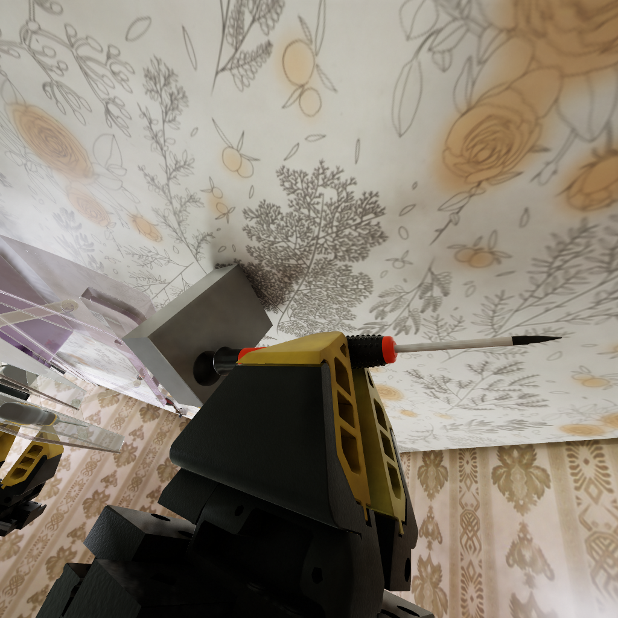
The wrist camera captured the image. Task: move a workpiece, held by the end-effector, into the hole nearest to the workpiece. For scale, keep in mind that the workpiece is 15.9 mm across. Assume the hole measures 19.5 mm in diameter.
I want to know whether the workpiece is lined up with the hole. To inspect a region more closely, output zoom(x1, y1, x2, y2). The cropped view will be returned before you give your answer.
zoom(160, 290, 260, 390)
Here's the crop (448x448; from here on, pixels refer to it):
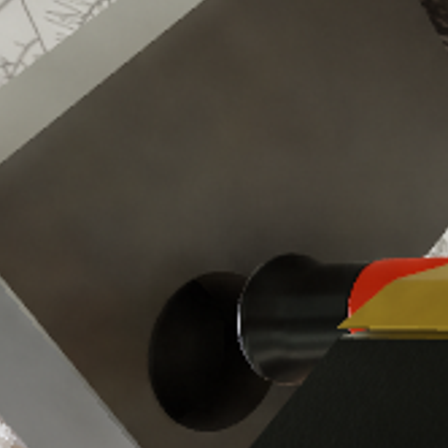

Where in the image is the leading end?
[282, 319]

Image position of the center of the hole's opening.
[217, 350]

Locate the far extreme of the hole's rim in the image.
[280, 352]

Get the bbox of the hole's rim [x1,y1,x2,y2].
[147, 271, 281, 431]

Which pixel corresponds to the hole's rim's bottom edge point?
[208, 432]

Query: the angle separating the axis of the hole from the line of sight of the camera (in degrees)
37°

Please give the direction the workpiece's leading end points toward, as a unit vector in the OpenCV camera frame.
[-0.85, 0.14, 0.50]

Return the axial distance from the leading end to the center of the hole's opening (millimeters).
8 mm

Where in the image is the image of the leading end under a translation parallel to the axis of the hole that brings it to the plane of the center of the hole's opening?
[238, 318]

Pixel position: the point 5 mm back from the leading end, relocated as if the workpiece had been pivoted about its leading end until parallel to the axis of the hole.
[309, 320]

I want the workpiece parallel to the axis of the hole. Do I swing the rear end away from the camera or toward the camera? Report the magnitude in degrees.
Toward, 3°

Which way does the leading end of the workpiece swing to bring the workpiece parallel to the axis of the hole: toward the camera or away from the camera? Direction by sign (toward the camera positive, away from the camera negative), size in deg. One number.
-3

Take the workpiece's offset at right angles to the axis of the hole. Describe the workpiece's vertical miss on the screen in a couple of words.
Too far up

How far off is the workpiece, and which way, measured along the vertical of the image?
4 mm toward the top

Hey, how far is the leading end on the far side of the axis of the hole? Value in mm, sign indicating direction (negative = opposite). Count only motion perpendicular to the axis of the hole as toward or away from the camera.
+3

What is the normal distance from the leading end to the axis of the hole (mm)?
5 mm
